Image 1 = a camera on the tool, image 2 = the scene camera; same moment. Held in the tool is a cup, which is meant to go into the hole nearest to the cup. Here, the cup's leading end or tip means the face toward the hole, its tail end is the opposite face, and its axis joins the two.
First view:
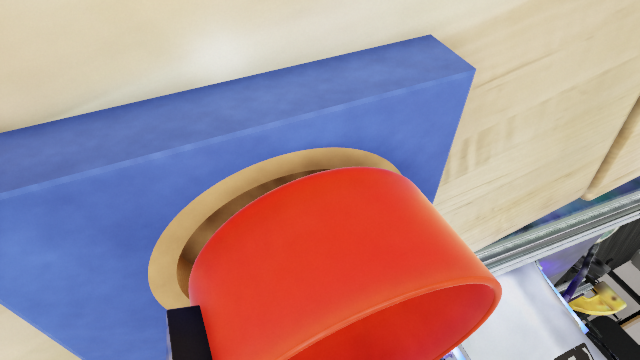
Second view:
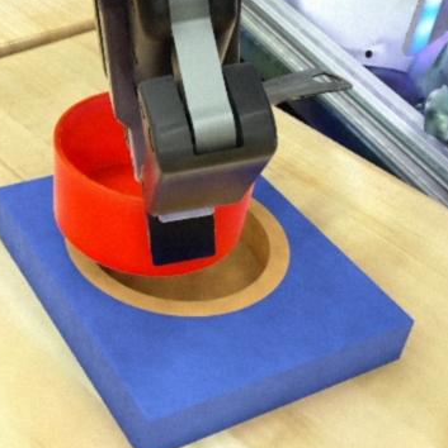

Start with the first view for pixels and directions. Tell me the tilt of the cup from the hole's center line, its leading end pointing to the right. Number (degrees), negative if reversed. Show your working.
Leading end at x=312, y=252
30 mm back along its center line: x=357, y=350
If it were straight, that would be at x=357, y=350
The difference has a component of 0.3 px to the left
At about 4.13 px/mm, that's 0.3 / 4.13 = 0.1 mm
Its tail end leans asin(0.1 / 30) = 0° that way
=> 0
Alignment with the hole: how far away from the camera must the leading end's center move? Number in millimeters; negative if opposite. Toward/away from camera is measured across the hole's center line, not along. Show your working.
The first view: leading end at x=312, y=252, hole at x=292, y=251
The second view: leading end at x=147, y=217, hole at x=177, y=236
Let g be the gap along the axis, d the offset away from the first view's camera, and s the offset to the right in the first view
s ≈ 5.7 mm
In the first view it looks 2.7 mm out along the axis: 0.85 g + 0.52 d - 0.01 s = 2.7
In the second view it looks -12.2 mm across the axis (right is positive): 0.7 d - 0.72 s = -12.2
Solving: g = 10.3 mm, d = -11.6 mm
=> 11.6
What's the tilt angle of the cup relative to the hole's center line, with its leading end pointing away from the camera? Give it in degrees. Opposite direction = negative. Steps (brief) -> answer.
If it were straight, the cup would be seen about 60° from end-on
It's seen about 60° from end-on
Its tail end leans 60 - 60 = 0°
=> 0
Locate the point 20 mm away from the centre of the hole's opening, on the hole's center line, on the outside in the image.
x=314, y=304
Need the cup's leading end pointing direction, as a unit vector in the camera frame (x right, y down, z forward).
[-0.38, -0.68, 0.63]
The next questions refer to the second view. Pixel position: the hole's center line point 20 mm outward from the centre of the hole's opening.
x=183, y=195
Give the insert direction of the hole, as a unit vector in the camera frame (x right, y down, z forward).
[-0.09, 0.77, 0.63]
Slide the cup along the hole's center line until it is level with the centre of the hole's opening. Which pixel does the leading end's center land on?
x=145, y=239
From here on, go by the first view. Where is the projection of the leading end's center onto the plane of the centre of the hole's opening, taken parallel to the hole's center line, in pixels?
x=300, y=225
